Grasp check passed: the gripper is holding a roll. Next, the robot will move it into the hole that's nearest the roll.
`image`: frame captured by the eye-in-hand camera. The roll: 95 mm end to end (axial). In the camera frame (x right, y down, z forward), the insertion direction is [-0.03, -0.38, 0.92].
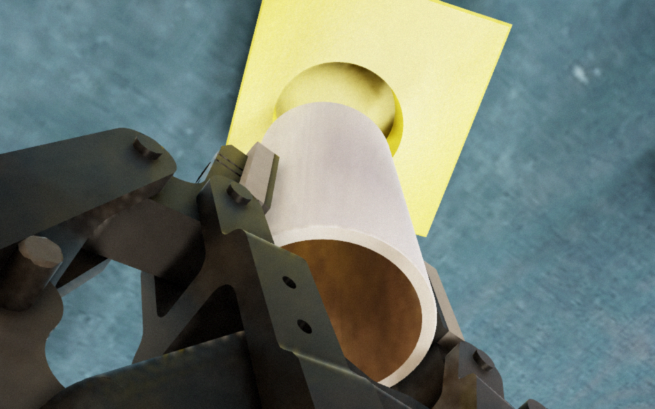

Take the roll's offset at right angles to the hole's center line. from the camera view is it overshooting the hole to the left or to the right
to the left
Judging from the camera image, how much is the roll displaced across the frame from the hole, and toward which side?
7 mm toward the left
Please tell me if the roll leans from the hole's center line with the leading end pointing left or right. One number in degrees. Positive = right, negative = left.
1.8
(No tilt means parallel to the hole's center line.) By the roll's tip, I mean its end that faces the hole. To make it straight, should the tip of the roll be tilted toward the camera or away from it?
The tip should be tilted 1.7° away from the camera.
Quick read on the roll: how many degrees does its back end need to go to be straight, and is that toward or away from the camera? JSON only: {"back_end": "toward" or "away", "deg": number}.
{"back_end": "toward", "deg": 1.7}
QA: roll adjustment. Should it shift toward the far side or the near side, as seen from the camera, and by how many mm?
Near side, 5 mm
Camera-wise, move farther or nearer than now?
Nearer
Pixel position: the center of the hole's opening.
[338, 125]
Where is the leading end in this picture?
[325, 164]
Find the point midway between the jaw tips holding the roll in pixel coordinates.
[325, 239]
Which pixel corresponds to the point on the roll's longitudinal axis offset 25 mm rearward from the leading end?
[325, 191]
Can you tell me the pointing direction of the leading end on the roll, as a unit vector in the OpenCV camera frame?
[0.00, -0.41, 0.91]
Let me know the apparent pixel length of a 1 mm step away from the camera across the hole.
2.4
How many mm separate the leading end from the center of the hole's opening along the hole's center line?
30 mm
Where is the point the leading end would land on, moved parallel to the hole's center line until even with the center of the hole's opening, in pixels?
[323, 140]
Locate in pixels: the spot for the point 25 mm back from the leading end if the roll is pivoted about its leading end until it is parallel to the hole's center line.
[327, 189]
